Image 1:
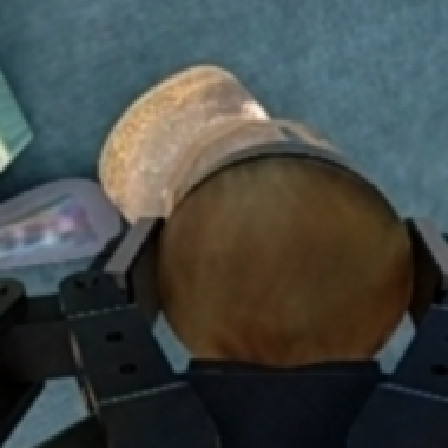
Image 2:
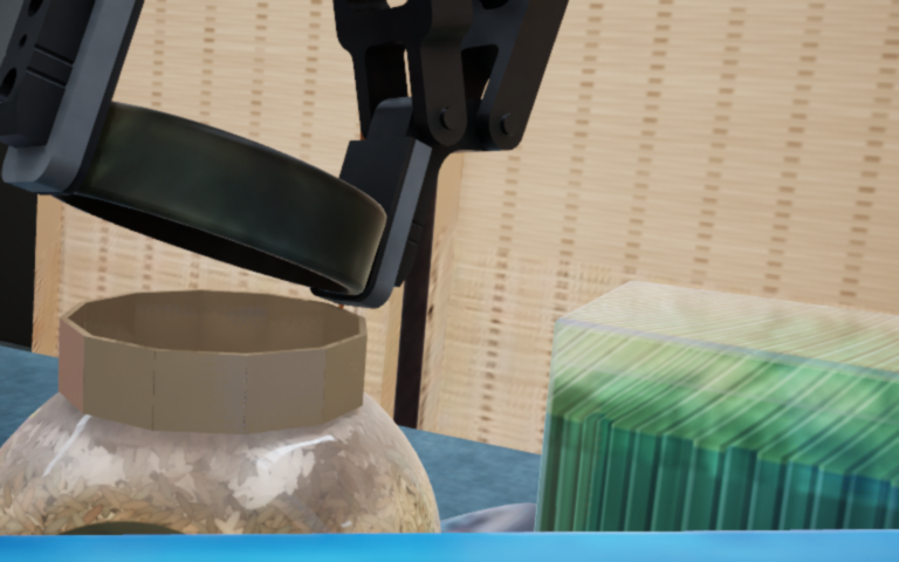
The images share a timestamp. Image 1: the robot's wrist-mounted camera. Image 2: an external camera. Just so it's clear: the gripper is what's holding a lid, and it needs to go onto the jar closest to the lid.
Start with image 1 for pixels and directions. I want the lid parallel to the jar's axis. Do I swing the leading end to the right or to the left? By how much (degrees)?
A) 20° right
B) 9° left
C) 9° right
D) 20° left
D

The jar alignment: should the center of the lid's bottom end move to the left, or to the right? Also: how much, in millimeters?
Right, 0.2 mm

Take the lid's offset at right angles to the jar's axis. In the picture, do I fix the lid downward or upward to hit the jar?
Fix it upward in the picture.

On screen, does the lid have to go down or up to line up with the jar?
Up

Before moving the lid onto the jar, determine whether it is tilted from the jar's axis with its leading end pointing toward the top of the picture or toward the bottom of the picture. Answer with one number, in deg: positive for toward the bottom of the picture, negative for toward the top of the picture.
-4

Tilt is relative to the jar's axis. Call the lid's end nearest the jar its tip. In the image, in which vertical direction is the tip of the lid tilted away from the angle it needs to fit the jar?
Up
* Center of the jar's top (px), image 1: [269, 219]
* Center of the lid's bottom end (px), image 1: [284, 258]
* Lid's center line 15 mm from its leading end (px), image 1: [284, 280]
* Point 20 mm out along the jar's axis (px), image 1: [294, 237]
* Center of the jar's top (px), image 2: [220, 317]
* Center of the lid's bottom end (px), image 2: [205, 245]
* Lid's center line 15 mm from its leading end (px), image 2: [229, 175]
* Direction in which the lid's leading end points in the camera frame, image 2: [-0.30, 0.95, -0.12]
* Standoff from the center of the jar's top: 13.2 mm
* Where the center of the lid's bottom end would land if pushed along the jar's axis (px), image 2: [202, 309]
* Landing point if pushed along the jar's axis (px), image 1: [269, 245]
